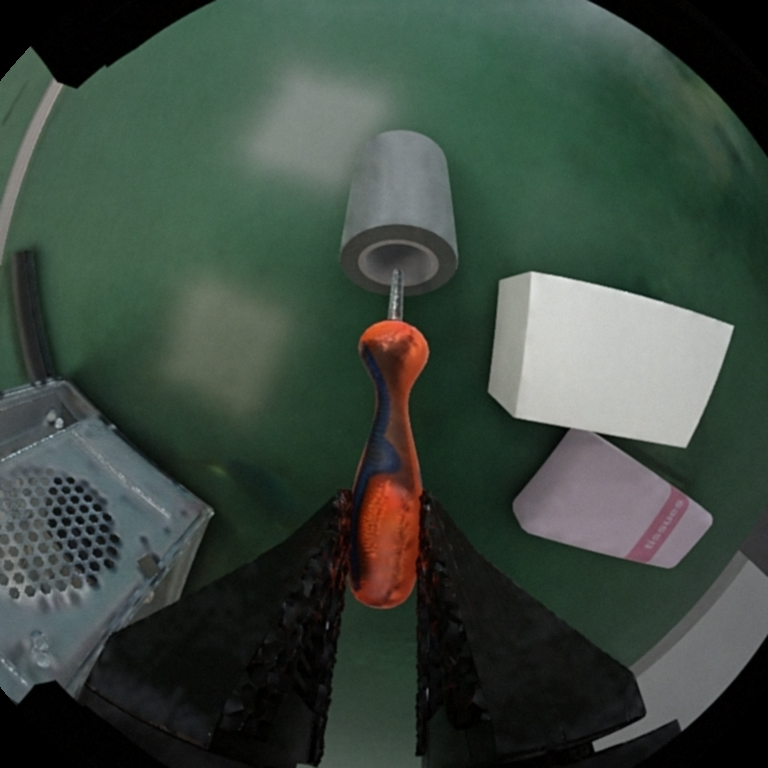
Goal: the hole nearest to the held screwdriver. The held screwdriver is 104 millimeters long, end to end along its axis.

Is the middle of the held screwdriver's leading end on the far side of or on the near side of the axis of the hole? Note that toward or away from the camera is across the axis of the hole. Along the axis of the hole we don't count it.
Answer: near side
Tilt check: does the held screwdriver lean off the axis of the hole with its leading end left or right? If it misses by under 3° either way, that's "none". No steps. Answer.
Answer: none
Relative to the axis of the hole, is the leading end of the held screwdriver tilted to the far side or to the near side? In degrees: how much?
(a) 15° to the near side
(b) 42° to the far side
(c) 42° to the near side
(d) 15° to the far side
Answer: a
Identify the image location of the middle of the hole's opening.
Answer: (398, 264)
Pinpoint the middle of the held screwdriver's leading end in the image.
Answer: (398, 270)
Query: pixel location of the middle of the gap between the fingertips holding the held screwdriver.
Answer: (386, 507)
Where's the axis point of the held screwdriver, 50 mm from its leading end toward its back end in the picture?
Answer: (389, 438)
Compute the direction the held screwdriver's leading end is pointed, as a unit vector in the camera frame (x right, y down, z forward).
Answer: [0.05, -1.00, 0.06]
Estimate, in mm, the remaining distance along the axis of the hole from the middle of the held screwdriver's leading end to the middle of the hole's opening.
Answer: 4.3 mm
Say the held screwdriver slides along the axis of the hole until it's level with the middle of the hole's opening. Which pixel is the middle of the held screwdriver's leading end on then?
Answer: (398, 259)
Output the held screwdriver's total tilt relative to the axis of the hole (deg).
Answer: 15°
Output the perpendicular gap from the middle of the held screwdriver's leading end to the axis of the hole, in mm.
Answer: 2.5 mm
